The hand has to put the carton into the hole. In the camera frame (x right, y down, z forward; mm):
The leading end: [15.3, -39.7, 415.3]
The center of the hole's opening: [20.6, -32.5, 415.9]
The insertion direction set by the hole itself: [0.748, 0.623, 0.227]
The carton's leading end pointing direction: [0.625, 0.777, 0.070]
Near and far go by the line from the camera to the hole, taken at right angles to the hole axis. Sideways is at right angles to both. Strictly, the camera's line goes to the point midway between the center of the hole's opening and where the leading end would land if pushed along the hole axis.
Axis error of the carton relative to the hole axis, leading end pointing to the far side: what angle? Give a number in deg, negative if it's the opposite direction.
-10

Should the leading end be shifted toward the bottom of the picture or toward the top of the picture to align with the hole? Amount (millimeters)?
2.0 mm down

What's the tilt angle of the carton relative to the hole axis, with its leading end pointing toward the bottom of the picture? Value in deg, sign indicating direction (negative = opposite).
+10
